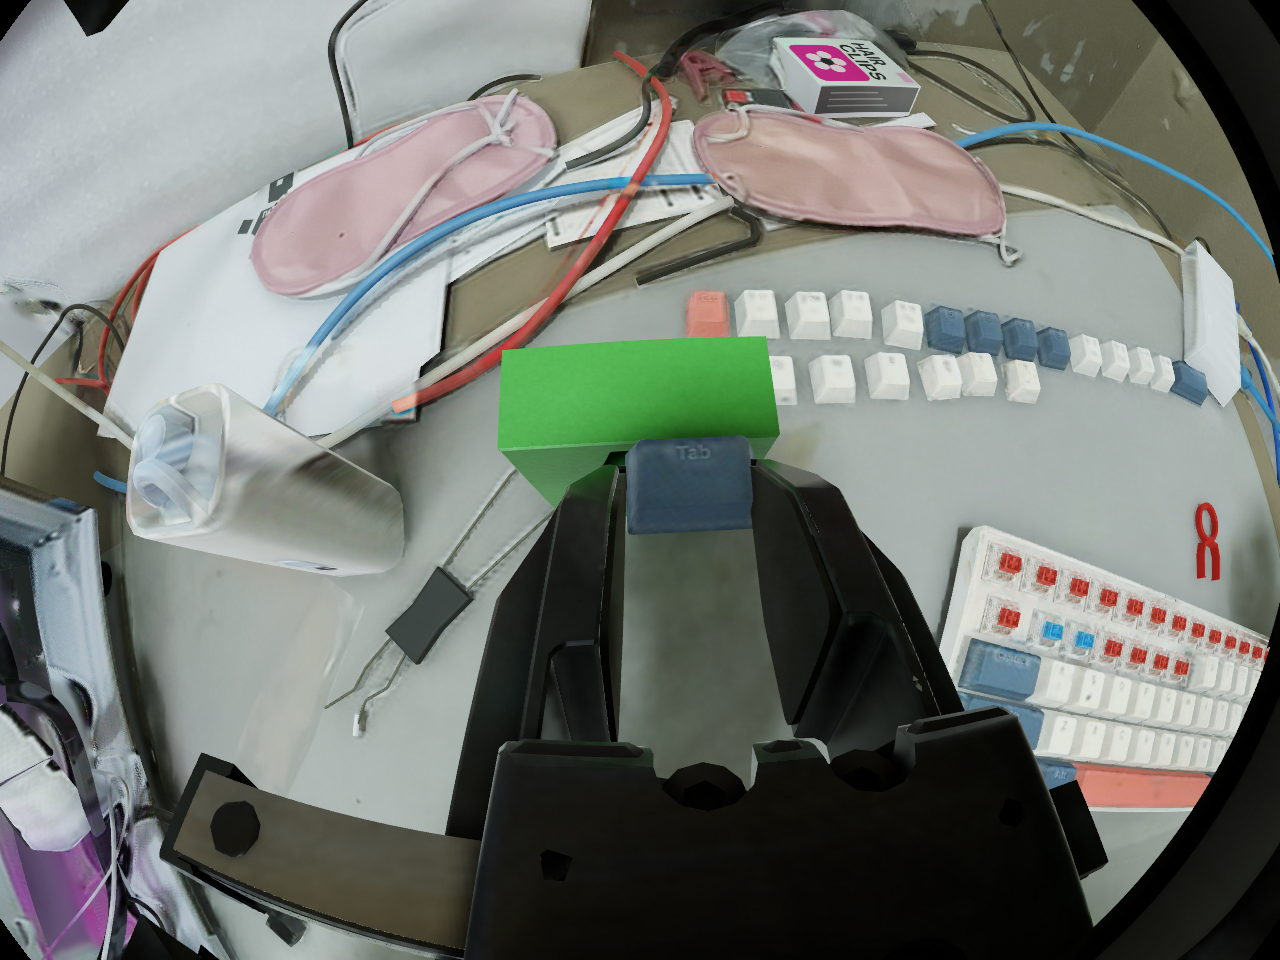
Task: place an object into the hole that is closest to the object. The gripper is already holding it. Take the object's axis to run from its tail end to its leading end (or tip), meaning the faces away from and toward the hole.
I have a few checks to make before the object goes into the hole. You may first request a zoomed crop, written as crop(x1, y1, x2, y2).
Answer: crop(510, 260, 870, 620)
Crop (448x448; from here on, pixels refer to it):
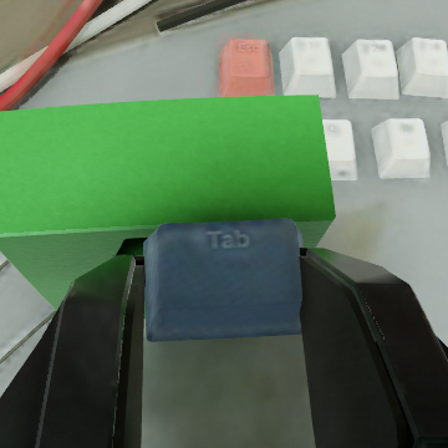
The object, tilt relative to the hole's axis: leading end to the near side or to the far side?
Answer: Far side
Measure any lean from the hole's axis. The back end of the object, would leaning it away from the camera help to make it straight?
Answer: Yes
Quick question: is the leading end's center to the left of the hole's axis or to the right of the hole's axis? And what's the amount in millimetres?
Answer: 6 mm right
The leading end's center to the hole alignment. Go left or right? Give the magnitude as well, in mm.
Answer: 6 mm left
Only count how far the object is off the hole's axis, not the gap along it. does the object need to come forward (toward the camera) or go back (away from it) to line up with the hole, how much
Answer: back, 14 mm
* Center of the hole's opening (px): (193, 245)
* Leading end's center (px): (224, 226)
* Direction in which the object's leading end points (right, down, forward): [-0.04, -0.95, 0.31]
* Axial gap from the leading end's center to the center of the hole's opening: 1 mm
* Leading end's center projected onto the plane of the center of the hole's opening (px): (224, 219)
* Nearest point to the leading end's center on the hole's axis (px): (193, 250)
